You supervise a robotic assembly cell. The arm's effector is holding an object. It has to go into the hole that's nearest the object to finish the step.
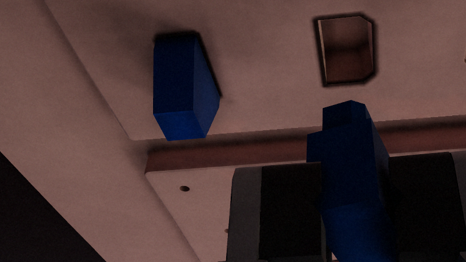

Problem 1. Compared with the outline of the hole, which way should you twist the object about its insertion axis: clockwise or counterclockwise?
Twist it clockwise.
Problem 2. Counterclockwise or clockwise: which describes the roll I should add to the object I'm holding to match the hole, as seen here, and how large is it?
Clockwise, 16°.
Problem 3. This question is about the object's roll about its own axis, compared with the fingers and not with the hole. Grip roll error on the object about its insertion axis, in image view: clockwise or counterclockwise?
counterclockwise
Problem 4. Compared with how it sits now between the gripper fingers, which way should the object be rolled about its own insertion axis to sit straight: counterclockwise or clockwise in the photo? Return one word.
clockwise
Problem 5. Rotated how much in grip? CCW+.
+15°
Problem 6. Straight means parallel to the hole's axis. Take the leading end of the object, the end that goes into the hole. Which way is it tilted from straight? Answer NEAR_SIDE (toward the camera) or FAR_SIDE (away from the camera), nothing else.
FAR_SIDE
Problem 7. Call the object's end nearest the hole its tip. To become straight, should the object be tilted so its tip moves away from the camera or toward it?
It should be tilted so its tip moves toward the camera.
